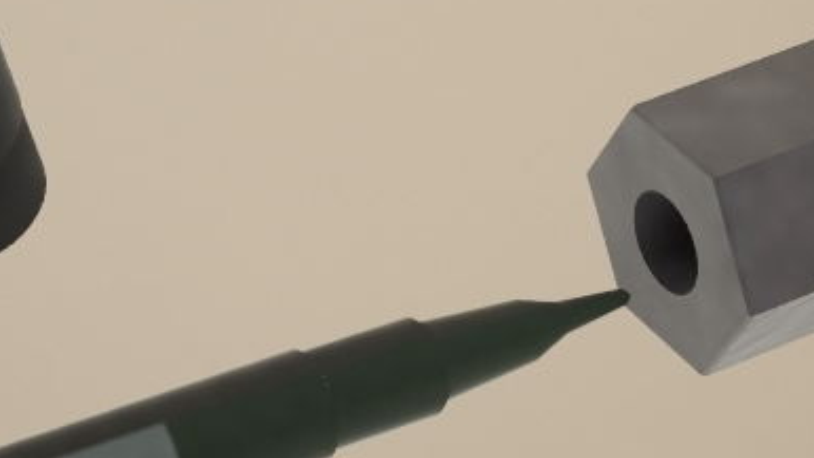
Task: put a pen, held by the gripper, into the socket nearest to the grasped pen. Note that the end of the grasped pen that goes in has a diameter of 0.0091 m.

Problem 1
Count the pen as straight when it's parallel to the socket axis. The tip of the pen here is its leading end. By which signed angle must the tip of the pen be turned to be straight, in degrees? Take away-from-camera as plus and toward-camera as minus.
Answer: -2°
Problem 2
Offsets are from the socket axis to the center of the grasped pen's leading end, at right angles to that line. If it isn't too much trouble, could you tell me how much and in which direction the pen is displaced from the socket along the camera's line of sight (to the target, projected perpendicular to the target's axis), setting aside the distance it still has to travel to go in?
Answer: 2.5 mm toward the camera
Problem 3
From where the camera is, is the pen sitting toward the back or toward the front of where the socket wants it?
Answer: front
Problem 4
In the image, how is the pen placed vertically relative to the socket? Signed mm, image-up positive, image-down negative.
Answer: -3.2 mm
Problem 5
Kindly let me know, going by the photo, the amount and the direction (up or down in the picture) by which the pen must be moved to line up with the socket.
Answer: Up, 3.2 mm
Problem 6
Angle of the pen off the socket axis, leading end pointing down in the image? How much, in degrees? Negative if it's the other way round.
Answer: +2
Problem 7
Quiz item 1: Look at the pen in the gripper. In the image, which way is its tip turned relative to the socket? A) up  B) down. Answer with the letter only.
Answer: B
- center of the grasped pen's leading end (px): (632, 293)
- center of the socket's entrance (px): (665, 243)
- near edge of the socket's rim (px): (690, 233)
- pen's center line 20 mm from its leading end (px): (447, 356)
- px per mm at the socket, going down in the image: 10.8
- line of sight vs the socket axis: 61°
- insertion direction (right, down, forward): [0.86, -0.29, 0.42]
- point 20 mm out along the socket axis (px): (484, 312)
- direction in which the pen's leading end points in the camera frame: [0.86, -0.25, 0.44]
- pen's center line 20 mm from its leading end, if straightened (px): (447, 365)
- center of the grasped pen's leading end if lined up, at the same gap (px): (607, 265)
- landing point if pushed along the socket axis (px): (690, 270)
